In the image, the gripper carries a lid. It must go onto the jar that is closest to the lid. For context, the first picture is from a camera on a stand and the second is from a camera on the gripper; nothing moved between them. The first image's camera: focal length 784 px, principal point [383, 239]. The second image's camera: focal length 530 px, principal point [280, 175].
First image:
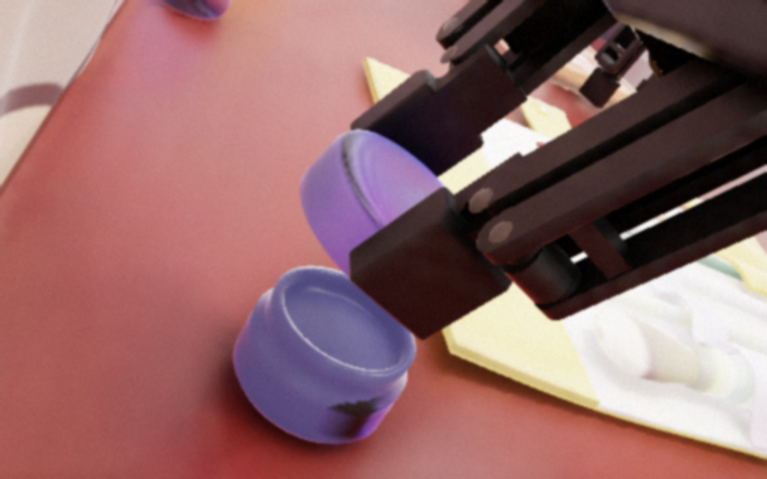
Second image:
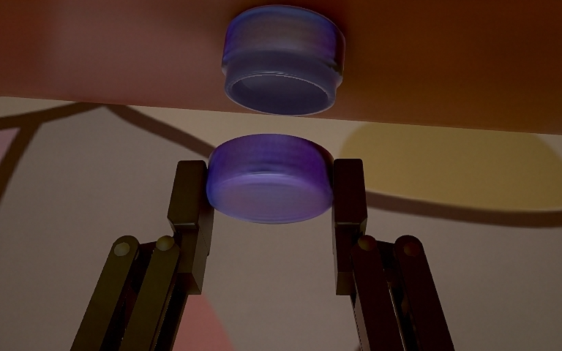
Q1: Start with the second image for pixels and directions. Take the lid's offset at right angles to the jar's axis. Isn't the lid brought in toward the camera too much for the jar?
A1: No

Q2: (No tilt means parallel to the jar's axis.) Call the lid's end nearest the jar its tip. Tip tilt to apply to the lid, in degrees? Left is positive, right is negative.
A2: -4°

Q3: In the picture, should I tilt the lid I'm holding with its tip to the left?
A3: No

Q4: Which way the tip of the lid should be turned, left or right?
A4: It should be turned to the right.

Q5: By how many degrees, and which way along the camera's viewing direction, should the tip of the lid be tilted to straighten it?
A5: 14° toward the camera

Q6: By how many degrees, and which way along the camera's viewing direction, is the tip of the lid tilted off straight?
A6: 14° away from the camera
